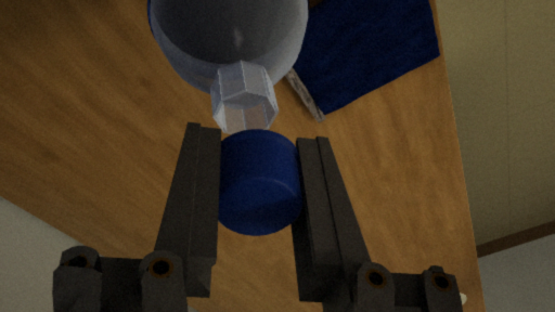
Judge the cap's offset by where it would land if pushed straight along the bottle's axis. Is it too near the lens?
Yes

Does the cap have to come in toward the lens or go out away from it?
out

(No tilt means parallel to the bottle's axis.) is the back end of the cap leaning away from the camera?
no

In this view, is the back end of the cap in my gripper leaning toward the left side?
Yes

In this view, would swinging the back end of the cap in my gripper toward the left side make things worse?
Yes

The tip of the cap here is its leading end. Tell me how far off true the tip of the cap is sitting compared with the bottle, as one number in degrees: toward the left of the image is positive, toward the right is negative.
-4°
